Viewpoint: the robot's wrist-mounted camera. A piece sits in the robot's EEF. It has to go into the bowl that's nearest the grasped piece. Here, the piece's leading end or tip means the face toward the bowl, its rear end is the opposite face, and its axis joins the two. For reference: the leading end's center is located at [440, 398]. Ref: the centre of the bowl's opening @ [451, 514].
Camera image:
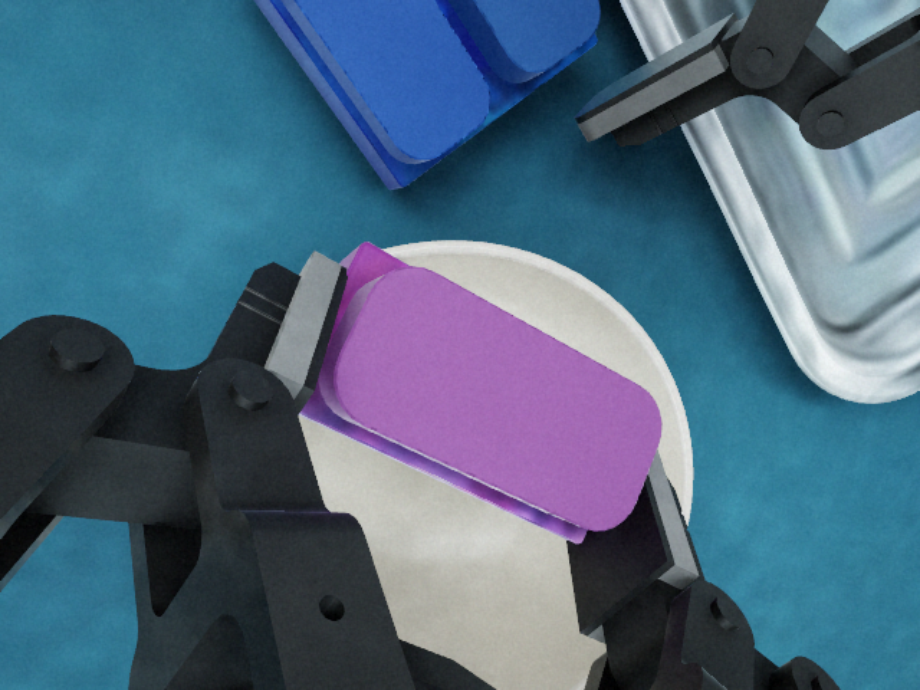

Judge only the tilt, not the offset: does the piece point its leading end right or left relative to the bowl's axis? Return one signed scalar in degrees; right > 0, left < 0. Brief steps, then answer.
Leading end at [440, 398]
30 mm back along its center line: [501, 403]
If it were straight, that would be at [479, 442]
The difference has a component of 22.6 px right
At about 5.83 px/mm, that's 22.6 / 5.83 = 3.9 mm
Its rear end leans asin(3.9 / 30) = 7° that way, so its leading end points left
=> -7
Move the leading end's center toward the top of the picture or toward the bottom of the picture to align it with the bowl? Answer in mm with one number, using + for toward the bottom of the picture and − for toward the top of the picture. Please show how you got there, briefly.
Leading end at [440, 398], bowl at [451, 514]
Gap along the axis ≈ 6.0 mm
Pushed straight in, it lands at [434, 391]
Its miss has a component of 124.9 px toward the top of the picture
Scale that way ≈ 4.43 px/mm
Offset = 124.9 / 4.43 = 28.2 mm
=> 28.2
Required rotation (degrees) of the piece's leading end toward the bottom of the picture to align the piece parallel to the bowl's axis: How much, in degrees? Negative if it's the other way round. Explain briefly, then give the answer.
Leading end at [440, 398]
30 mm back along its center line: [501, 403]
If it were straight, that would be at [479, 442]
The difference has a component of 35.9 px toward the top of the picture
At about 5.84 px/mm, that's 35.9 / 5.84 = 6.1 mm
Its rear end leans asin(6.1 / 30) = 12° that way, so its leading end points toward the bottom of the picture
=> -12
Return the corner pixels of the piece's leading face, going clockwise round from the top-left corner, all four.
[341, 258], [587, 395], [532, 526], [267, 400]
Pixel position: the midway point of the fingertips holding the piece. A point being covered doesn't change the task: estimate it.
[465, 386]
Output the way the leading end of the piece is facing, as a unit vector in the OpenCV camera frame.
[-0.36, 0.04, 0.93]
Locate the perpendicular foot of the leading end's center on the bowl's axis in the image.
[457, 526]
